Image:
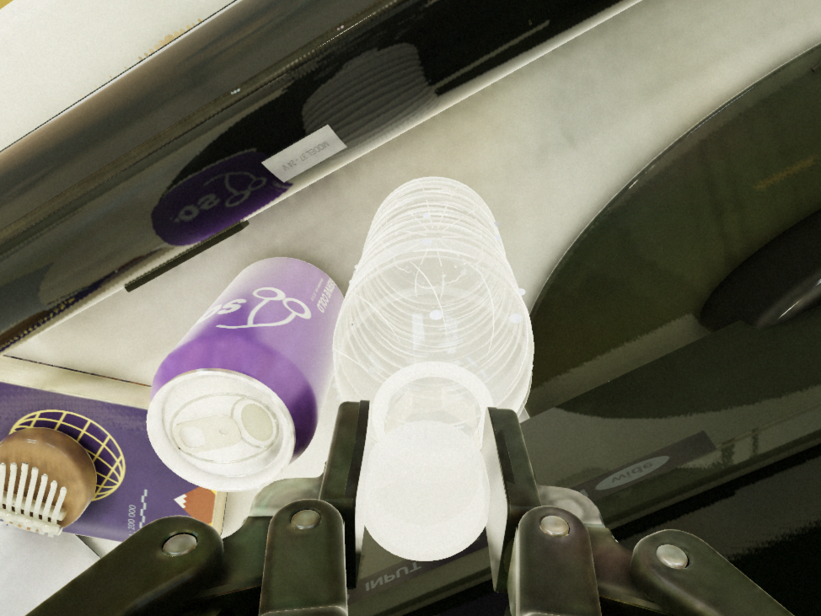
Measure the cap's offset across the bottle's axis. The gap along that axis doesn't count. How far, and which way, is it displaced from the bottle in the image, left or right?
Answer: 1.9 mm left
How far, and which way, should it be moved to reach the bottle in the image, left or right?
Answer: 1.9 mm right
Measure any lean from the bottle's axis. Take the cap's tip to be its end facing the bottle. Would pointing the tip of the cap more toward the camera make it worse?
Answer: No
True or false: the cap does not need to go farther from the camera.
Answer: True
